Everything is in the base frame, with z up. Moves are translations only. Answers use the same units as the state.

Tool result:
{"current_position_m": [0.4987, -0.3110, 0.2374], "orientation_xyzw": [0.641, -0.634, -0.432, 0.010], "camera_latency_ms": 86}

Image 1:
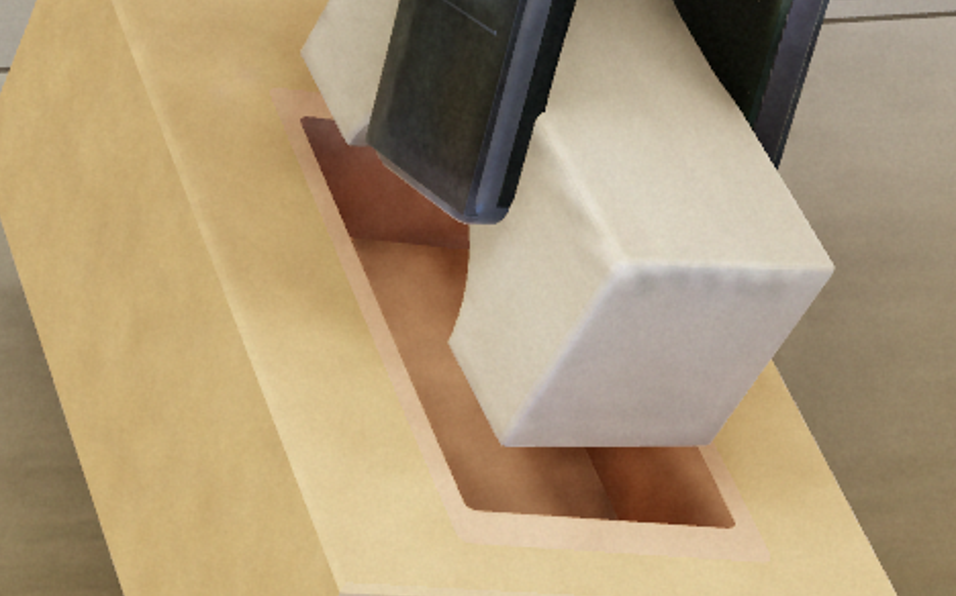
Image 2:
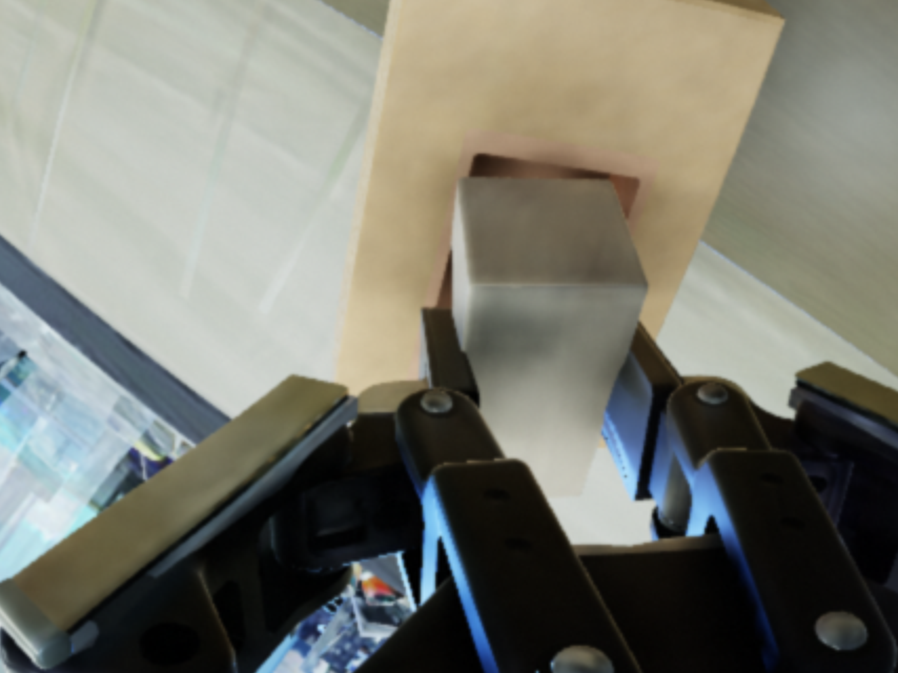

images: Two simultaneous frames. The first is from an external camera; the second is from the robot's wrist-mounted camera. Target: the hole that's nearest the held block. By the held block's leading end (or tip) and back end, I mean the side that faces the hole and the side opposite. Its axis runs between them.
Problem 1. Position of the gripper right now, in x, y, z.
[0.4987, -0.3110, 0.2374]
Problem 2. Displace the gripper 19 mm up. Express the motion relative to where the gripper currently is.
[0.0000, 0.0000, 0.0190]
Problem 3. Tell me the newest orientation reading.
[0.641, -0.634, -0.432, 0.010]
